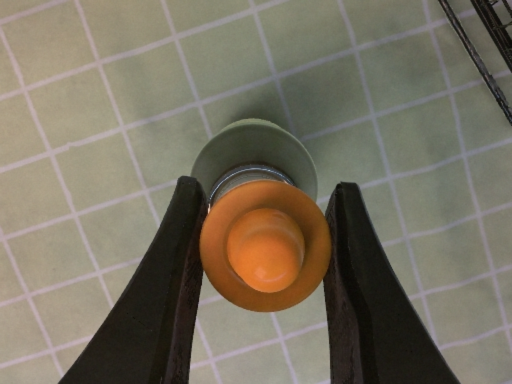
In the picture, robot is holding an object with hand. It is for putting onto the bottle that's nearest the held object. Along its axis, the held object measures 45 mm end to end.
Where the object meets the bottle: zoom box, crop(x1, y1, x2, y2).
crop(120, 120, 380, 380)
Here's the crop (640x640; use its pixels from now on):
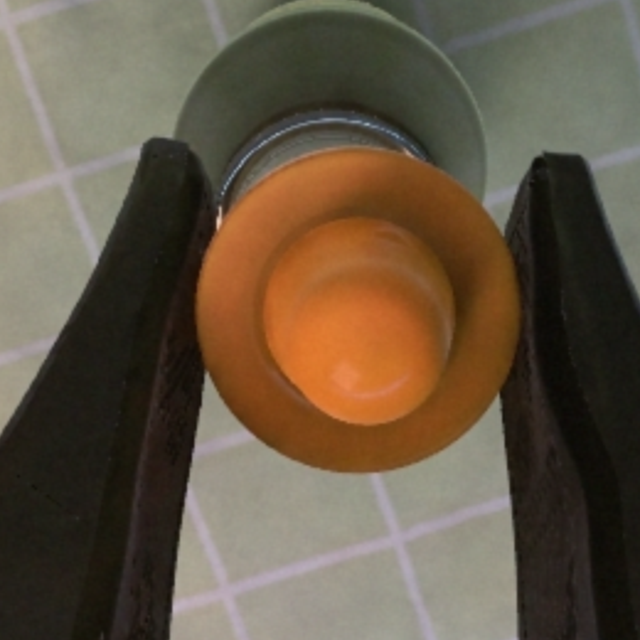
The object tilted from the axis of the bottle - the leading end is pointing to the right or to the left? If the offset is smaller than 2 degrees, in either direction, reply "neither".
neither
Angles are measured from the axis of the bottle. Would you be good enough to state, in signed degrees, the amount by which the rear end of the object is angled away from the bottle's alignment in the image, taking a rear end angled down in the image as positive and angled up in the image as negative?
-11°
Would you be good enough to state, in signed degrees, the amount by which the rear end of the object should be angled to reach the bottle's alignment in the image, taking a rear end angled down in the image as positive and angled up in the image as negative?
+11°
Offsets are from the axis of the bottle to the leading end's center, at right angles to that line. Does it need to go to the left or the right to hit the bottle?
left
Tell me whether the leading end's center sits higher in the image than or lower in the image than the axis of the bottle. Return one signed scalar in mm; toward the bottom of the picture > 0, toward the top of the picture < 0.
-0.1
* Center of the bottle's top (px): (331, 236)
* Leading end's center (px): (354, 293)
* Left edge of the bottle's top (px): (231, 236)
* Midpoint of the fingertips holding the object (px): (357, 200)
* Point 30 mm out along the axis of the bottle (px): (334, 300)
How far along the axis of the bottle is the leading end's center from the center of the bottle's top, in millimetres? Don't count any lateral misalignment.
Unclear from nearly end-on: probably 16 to 32 mm. A look from the side would settle it.
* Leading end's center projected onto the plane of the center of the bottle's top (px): (348, 235)
